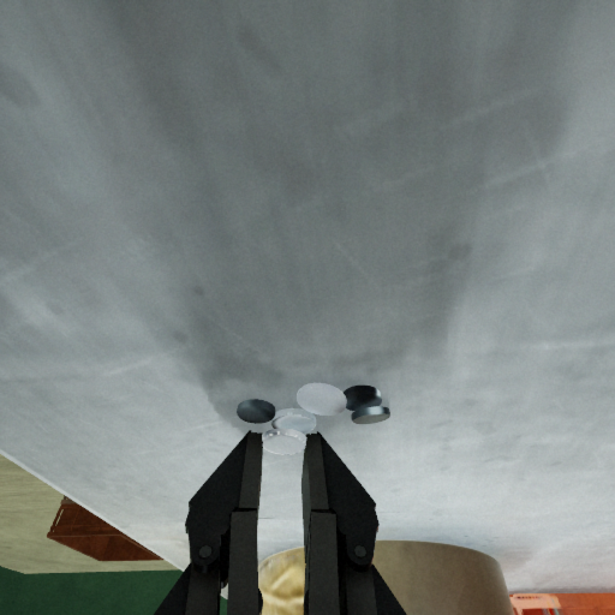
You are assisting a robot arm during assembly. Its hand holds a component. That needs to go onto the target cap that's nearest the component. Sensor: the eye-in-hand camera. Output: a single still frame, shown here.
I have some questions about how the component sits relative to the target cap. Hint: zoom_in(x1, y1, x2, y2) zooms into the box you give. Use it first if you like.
zoom_in(240, 370, 370, 500)
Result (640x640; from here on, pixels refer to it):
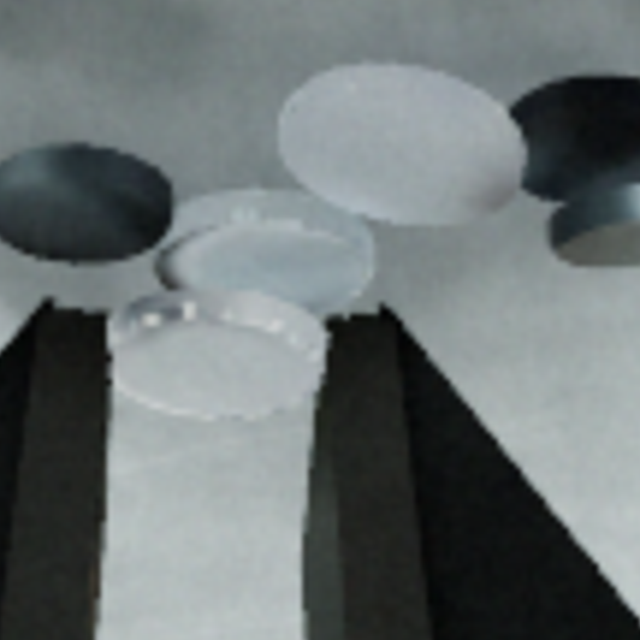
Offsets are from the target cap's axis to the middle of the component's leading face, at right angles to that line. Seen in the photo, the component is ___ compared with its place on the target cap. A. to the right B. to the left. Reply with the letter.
B
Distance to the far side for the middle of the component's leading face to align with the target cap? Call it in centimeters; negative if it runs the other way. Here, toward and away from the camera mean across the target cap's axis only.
-0.18
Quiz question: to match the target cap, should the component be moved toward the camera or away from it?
Toward it
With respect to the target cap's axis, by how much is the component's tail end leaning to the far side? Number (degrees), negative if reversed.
0
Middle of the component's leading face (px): (217, 341)
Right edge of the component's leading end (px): (331, 347)
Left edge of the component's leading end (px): (102, 336)
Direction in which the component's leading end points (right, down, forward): [0.03, -0.71, 0.70]
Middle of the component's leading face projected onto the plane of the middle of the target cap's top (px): (220, 283)
